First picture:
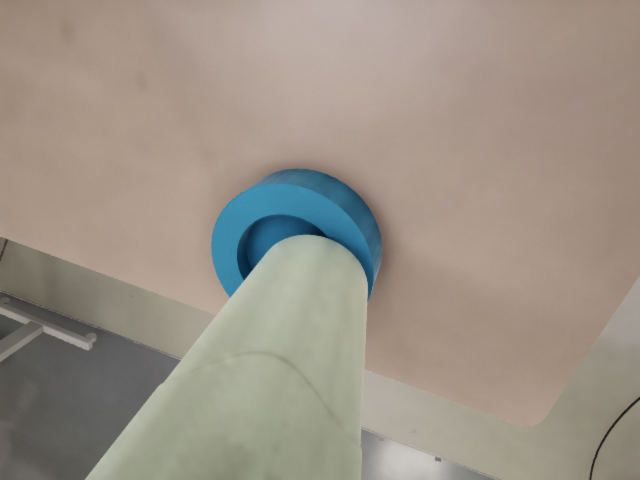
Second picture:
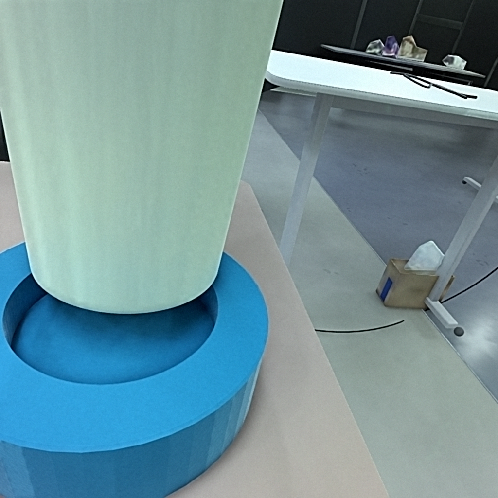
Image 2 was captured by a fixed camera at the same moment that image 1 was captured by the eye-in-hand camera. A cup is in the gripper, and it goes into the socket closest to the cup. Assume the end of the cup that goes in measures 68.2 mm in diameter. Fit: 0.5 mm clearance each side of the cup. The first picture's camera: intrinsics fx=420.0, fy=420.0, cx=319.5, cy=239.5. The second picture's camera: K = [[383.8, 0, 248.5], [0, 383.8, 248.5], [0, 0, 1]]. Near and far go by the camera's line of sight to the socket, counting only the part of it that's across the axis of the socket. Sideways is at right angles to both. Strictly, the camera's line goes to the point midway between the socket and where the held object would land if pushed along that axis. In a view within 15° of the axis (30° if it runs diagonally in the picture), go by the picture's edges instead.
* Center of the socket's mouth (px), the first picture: (288, 266)
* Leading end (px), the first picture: (312, 282)
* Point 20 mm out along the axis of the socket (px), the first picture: (276, 283)
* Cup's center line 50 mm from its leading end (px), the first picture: (292, 336)
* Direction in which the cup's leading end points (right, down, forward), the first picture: [0.19, -0.46, 0.87]
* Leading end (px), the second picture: (131, 263)
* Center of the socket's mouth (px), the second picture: (119, 300)
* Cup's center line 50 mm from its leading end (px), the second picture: (135, 130)
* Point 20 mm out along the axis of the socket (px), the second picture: (117, 252)
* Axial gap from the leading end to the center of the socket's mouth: 0.0030 m
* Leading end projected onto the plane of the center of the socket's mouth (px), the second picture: (131, 269)
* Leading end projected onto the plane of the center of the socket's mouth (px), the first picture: (314, 279)

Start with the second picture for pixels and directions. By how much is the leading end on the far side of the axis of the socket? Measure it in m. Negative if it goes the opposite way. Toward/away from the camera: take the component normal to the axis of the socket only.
+0.0174

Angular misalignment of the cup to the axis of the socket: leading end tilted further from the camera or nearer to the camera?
Nearer

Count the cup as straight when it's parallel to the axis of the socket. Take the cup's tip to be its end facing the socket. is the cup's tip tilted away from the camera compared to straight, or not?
no

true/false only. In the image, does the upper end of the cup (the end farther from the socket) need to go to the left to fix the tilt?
true

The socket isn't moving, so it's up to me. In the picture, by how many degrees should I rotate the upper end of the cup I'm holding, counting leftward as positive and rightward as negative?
2°

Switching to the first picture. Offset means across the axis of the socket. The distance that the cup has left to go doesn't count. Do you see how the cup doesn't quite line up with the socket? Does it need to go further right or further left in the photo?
It needs to go further left.
